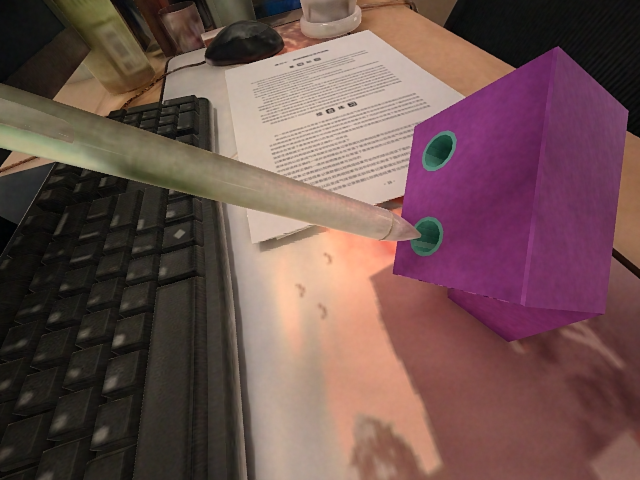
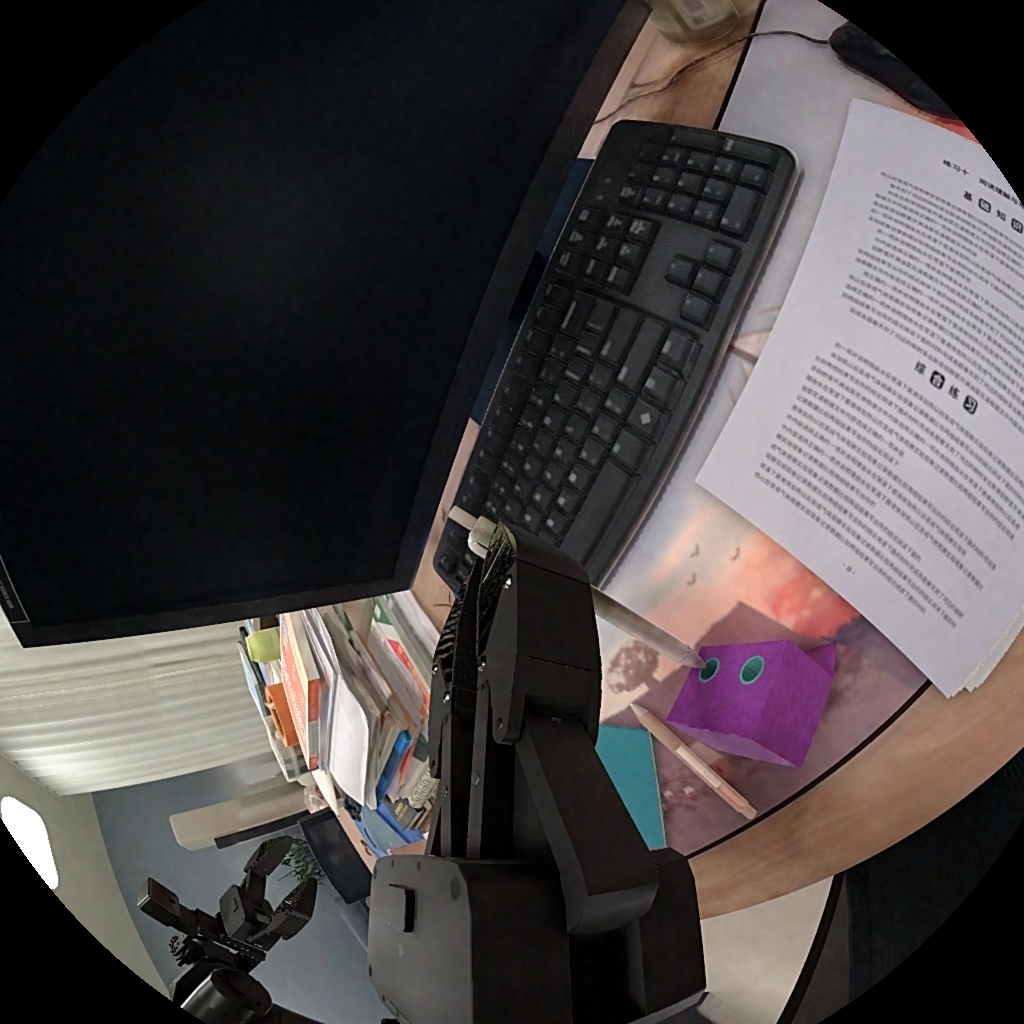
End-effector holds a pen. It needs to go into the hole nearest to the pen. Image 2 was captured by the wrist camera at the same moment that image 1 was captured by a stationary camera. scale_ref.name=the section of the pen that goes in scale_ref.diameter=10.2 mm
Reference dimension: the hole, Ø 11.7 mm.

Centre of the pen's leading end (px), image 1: (419,235)
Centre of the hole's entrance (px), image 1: (425,236)
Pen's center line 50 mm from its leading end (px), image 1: (286,197)
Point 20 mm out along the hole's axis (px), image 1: (380,226)
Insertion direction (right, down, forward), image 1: [0.91, 0.16, 0.38]
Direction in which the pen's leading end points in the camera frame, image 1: [0.88, 0.19, 0.44]
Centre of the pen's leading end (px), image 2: (705,667)
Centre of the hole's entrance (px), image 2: (709,669)
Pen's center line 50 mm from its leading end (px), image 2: (631,623)
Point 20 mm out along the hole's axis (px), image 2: (682,651)
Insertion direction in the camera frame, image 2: [0.82, 0.58, 0.00]
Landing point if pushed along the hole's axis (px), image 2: (708,669)
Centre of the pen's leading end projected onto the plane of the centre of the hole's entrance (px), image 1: (425,236)

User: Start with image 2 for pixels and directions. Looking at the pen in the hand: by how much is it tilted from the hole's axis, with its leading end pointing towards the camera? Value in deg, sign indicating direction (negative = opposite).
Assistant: -3

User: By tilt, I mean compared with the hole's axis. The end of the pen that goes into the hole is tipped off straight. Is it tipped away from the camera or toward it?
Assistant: away

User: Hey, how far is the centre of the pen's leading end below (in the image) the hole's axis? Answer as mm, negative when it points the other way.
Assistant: 0.0

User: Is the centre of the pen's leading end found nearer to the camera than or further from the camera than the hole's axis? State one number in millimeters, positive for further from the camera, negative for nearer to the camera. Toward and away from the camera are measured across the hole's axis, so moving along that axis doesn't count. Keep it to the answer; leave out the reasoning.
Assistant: 0.2

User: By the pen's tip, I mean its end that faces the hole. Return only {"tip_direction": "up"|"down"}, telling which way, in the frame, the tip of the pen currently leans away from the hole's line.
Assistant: {"tip_direction": "up"}
